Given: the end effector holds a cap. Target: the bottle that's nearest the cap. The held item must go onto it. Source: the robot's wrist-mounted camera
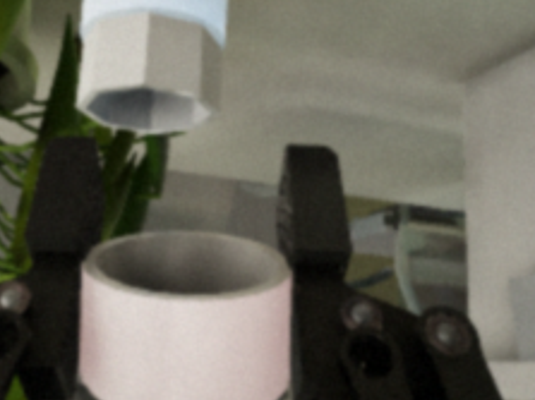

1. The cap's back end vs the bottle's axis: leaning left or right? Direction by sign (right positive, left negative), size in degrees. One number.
2

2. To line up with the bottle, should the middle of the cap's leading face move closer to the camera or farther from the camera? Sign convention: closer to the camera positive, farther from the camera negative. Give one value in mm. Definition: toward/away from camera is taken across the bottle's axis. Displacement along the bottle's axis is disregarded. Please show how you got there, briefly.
Leading end at [186, 260], bottle at [148, 111]
Gap along the axis ≈ 25.6 mm
Pushed straight on, it lands at [193, 94]
Its miss has a component of 19.3 px closer to the camera
Scale that way ≈ 2.11 px/mm
Offset = 19.3 / 2.11 = 9.1 mm
So: -9.1

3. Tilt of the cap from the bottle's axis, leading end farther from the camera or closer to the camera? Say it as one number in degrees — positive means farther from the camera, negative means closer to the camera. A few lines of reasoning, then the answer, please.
If it were straight, the cap would be seen about 82° from end-on
It's seen about 108° from end-on
Its back end leans 108 - 82 = 26° farther from the camera, so its leading end points closer to the camera
So: -26
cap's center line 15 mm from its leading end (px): [184, 364]
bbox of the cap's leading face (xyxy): [81, 231, 292, 301]
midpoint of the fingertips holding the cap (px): [189, 193]
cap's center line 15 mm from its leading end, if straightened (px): [182, 376]
